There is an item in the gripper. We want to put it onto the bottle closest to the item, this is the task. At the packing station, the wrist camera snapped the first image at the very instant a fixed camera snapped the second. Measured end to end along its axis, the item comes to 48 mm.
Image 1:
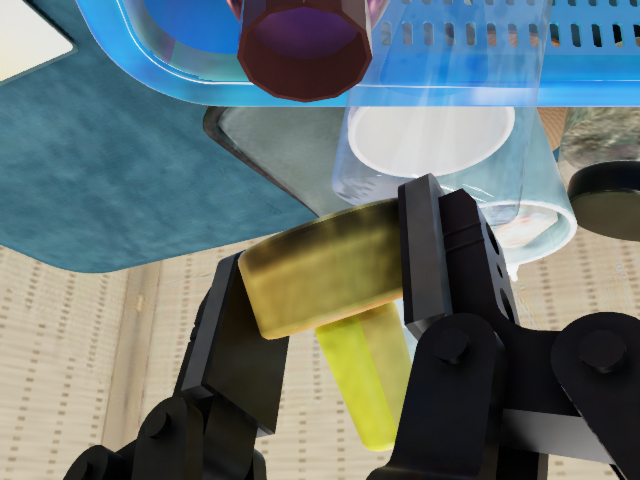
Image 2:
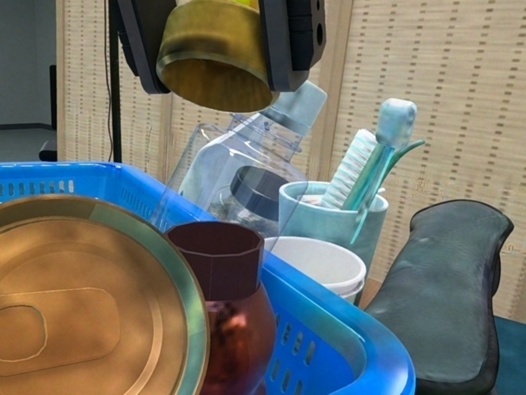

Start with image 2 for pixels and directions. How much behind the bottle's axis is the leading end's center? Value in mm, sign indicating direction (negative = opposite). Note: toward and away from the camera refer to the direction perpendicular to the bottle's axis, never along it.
4
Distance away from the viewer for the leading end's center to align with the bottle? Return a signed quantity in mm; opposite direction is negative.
-4
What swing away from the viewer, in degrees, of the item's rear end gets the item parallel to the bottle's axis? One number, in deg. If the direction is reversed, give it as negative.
-26
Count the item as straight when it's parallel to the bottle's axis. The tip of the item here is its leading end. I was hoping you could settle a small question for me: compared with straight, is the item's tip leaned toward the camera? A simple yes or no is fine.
Yes
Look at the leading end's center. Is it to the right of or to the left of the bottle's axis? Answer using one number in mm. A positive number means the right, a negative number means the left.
-2
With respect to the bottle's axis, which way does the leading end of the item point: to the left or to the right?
left
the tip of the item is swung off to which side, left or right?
left
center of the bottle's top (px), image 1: (304, 58)
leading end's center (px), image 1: (324, 227)
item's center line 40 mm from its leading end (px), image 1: (384, 403)
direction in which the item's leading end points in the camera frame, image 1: [-0.32, -0.94, 0.10]
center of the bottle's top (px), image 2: (214, 236)
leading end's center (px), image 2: (217, 88)
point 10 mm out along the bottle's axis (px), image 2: (216, 209)
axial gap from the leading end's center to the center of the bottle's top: 50 mm
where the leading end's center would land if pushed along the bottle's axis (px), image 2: (208, 232)
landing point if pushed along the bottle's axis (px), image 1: (321, 58)
